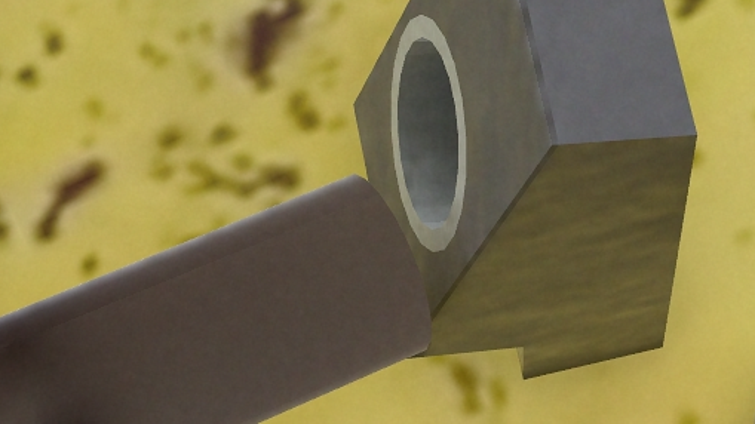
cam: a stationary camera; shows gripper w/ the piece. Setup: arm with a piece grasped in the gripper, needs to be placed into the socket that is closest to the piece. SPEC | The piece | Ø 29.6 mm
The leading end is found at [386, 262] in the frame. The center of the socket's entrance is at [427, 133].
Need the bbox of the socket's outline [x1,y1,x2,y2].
[397, 38, 458, 228]
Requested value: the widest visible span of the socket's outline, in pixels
191 px
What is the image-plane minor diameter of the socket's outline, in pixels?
59 px
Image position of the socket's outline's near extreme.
[457, 128]
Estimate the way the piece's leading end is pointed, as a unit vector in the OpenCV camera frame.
[0.86, -0.35, 0.37]
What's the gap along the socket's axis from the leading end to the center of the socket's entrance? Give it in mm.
8.7 mm
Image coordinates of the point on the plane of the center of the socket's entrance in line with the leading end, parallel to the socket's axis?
[439, 258]
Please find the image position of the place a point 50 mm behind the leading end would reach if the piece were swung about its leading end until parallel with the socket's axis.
[66, 290]
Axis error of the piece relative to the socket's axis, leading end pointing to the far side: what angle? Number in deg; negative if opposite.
1
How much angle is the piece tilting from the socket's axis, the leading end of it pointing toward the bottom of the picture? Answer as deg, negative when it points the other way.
-17
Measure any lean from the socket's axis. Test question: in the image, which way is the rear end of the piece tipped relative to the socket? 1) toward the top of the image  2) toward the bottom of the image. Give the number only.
2
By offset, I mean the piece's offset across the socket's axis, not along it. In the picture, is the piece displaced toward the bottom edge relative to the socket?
Yes
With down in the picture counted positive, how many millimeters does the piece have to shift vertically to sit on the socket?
-19.8 mm
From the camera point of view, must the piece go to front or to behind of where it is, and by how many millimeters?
To behind, 1.3 mm
